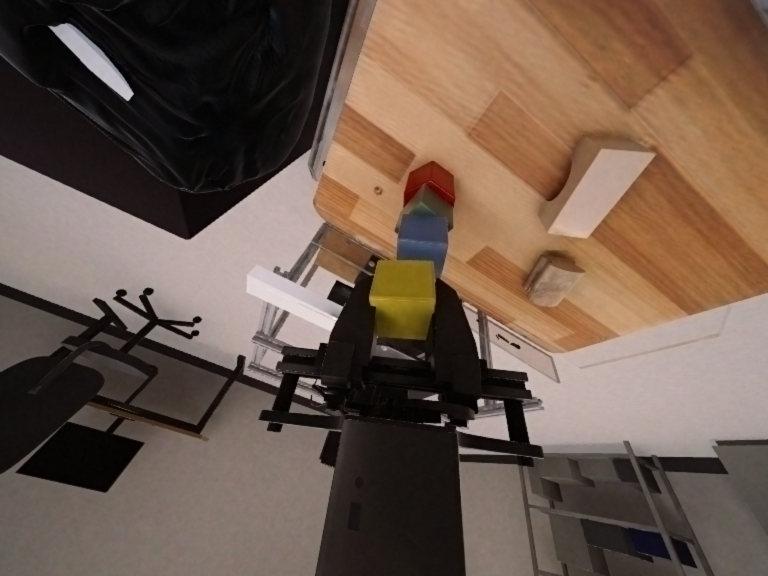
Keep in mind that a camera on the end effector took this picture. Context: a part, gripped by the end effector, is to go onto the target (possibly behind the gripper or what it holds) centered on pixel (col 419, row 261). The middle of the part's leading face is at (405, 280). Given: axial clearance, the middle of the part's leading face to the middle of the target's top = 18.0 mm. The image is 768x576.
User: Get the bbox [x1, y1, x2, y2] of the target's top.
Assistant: [395, 238, 449, 281]
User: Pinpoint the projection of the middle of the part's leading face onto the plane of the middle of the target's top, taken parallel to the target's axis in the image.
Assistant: (410, 260)
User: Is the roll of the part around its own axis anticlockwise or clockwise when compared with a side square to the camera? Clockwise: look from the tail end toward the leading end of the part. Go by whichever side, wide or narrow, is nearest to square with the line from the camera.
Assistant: Anticlockwise
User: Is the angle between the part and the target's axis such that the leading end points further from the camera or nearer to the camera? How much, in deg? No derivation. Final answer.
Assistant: 5° further
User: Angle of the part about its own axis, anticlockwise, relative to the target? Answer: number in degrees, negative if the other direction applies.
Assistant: 4
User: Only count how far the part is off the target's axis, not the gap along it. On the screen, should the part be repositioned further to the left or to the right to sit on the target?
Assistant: It should be repositioned further to the right.
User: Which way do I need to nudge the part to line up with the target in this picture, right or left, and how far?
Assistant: Right, 6.0 mm
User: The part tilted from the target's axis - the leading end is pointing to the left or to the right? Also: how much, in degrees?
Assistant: 4° left
